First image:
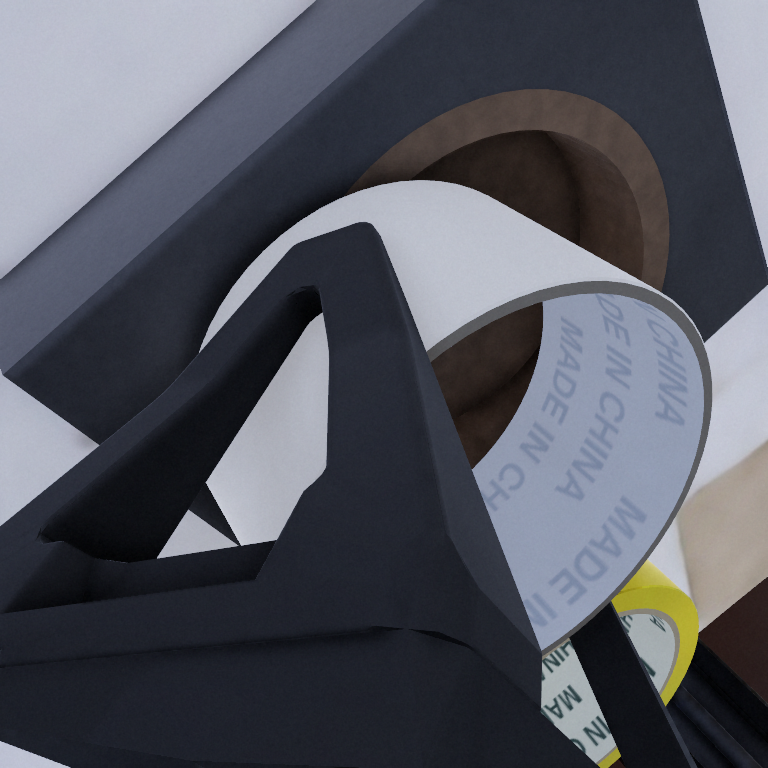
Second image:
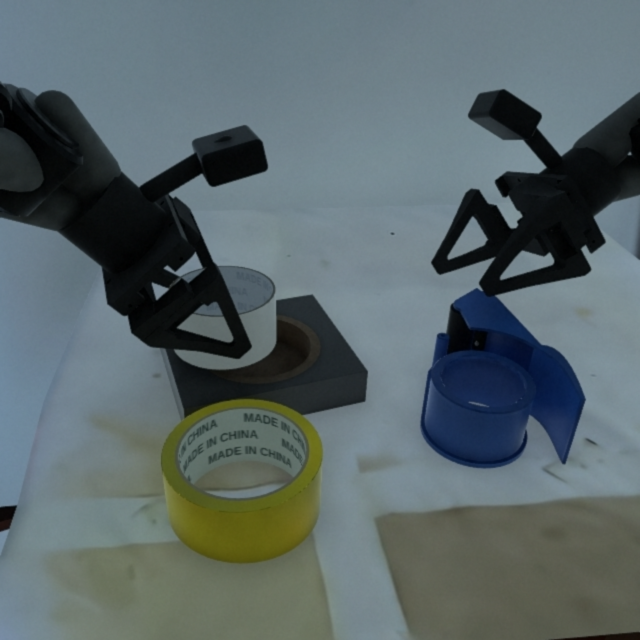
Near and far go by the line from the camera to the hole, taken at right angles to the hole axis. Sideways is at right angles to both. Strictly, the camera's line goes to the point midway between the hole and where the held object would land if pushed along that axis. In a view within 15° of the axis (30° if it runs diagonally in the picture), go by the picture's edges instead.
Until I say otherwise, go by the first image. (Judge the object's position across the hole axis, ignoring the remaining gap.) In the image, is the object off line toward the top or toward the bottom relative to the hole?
Toward the bottom
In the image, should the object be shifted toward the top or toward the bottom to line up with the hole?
Toward the top
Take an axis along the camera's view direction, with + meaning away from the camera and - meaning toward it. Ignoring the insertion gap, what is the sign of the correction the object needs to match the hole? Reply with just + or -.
+
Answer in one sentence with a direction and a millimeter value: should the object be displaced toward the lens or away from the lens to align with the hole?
It should be displaced 15.2 mm away from the lens.
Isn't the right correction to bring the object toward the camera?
No
